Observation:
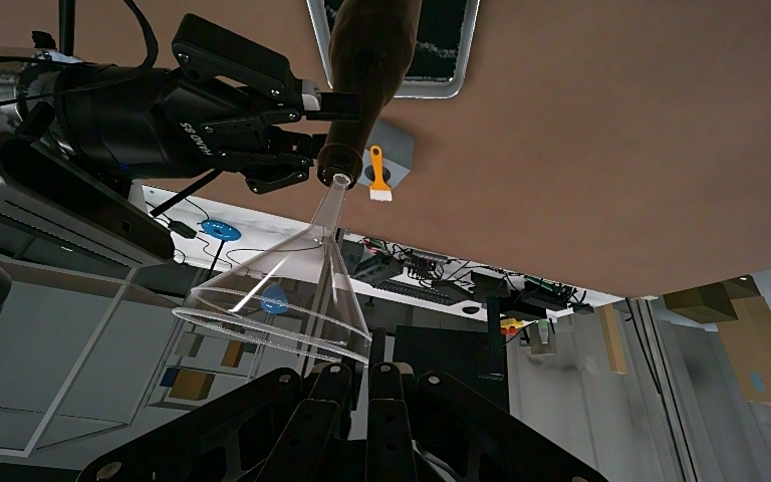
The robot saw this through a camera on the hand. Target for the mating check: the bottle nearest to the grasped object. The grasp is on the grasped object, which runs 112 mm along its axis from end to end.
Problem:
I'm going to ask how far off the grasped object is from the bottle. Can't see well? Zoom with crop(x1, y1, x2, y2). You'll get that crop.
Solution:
crop(290, 130, 400, 240)
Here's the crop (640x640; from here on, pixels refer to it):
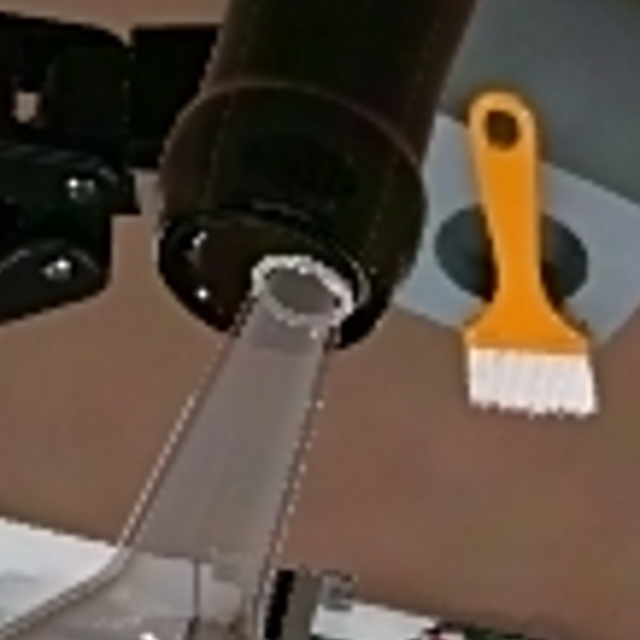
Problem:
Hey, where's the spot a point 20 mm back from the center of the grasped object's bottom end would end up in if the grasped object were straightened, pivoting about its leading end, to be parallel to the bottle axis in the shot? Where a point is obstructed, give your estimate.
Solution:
(266, 424)
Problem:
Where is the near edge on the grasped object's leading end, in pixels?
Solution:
(312, 256)
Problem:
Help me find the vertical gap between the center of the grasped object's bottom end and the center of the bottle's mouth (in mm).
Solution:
1.7 mm
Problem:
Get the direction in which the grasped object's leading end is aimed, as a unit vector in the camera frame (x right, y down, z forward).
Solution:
[0.22, -0.86, 0.46]
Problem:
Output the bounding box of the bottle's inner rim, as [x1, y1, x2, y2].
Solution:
[188, 227, 352, 335]
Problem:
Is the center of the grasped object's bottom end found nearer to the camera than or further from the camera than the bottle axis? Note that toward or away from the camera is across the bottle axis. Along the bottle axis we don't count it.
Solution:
nearer
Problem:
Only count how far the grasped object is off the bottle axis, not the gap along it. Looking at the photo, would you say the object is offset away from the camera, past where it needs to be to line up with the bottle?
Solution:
No
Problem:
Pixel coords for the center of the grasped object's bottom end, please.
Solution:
(303, 287)
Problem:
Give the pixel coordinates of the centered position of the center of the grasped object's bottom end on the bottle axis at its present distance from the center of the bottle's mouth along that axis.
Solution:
(267, 294)
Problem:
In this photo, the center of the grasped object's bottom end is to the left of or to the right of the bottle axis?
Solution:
right
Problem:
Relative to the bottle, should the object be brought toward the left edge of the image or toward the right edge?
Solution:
It should be brought toward the left edge.
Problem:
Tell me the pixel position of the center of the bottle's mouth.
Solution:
(270, 283)
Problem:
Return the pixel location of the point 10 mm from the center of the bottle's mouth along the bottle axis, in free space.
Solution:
(251, 349)
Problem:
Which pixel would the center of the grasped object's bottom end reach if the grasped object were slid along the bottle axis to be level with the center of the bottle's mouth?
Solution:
(306, 276)
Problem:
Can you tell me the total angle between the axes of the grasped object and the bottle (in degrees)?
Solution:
5°
